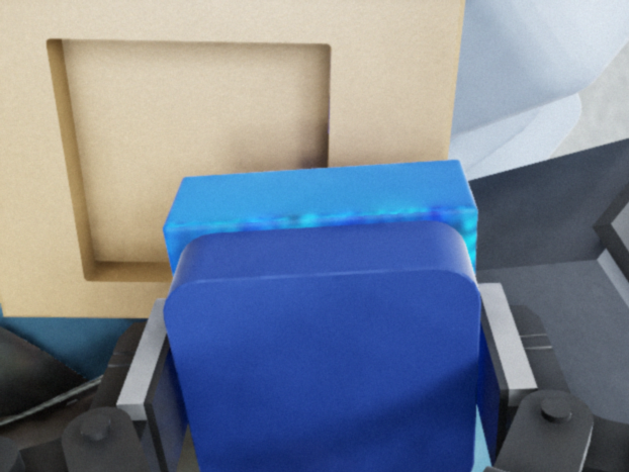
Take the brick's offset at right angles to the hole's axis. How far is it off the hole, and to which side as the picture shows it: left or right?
37.2 mm to the right

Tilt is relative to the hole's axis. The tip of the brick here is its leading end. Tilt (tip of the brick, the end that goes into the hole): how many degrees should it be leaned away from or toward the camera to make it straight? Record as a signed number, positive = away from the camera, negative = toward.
2°

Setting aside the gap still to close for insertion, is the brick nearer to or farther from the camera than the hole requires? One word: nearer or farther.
farther

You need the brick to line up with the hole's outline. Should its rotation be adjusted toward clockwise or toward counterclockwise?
It should be adjusted toward clockwise.

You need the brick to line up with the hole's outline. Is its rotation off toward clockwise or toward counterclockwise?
It's off toward counterclockwise.
